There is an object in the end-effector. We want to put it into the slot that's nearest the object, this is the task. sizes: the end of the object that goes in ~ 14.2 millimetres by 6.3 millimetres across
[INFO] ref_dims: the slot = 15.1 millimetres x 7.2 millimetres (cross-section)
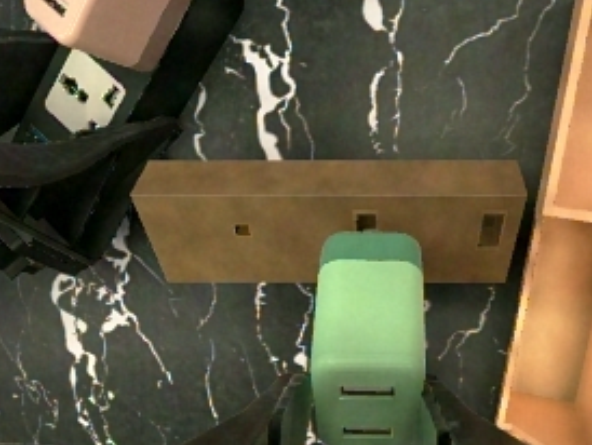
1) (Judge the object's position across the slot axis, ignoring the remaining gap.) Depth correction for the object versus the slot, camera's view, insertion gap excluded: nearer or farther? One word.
farther
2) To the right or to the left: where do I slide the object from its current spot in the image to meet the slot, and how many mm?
To the left, 2.1 mm
